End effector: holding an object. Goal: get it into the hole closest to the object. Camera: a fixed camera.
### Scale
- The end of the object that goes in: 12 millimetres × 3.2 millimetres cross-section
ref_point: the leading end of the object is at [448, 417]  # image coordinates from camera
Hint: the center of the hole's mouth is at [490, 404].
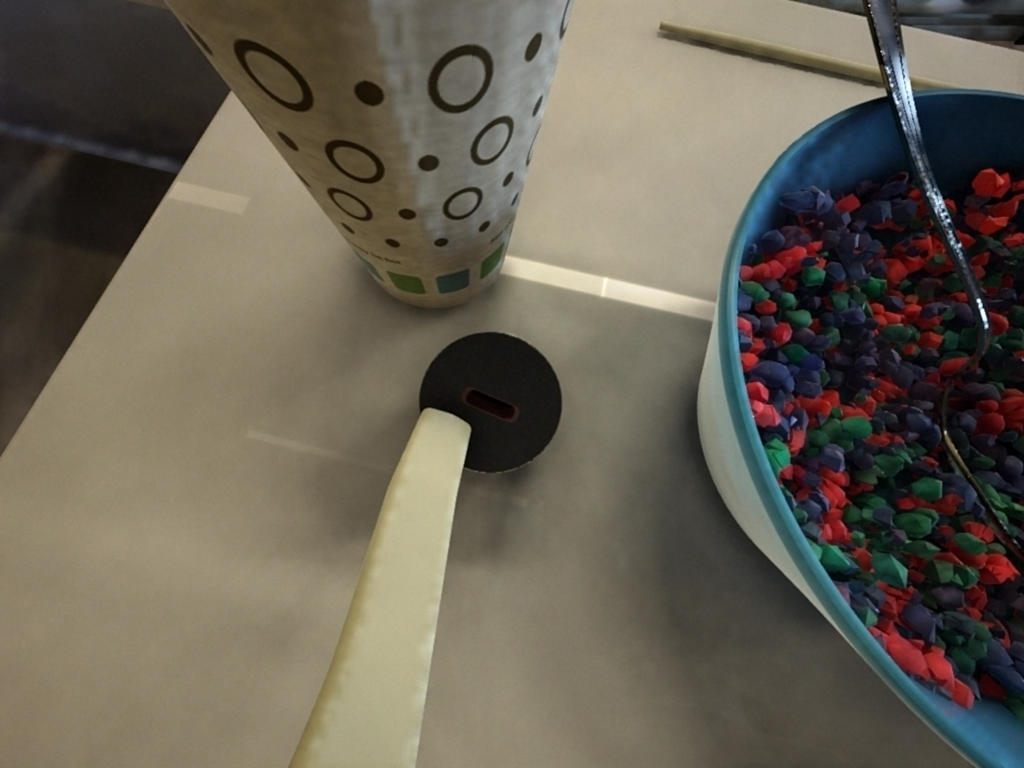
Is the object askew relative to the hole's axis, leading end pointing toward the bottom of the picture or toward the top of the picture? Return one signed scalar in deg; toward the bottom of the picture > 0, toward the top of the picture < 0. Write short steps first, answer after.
Leading end at [448, 417]
50 mm back along its center line: [381, 584]
If it were straight, that would be at [374, 519]
The difference has a component of 68.3 px toward the bottom of the picture
At about 8.24 px/mm, that's 68.3 / 8.24 = 8.3 mm
Its back end leans asin(8.3 / 50) = 10° that way, so its leading end points toward the top of the picture
Final answer: -10
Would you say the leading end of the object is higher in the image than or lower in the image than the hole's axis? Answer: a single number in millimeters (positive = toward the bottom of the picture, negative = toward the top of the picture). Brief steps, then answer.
Leading end at [448, 417], hole at [490, 404]
Gap along the axis ≈ 5.1 mm
Pushed straight in, it lands at [451, 413]
Its miss has a component of 8.3 px toward the bottom of the picture
Scale that way ≈ 3.92 px/mm
Offset = 8.3 / 3.92 = 2.1 mm
Final answer: 2.1
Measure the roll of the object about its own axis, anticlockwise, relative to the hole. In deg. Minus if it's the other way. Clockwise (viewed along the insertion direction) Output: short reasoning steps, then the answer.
Across its leading end, its midline runs from [428, 409] to [467, 425]
Matched to the hole, that would run from [428, 410] to [467, 425]
So it's rolled about 2° clockwise
Final answer: -2
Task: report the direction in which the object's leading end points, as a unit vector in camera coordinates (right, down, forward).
[0.00, -0.30, 0.95]
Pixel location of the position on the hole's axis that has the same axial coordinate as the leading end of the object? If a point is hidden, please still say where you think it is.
[489, 409]
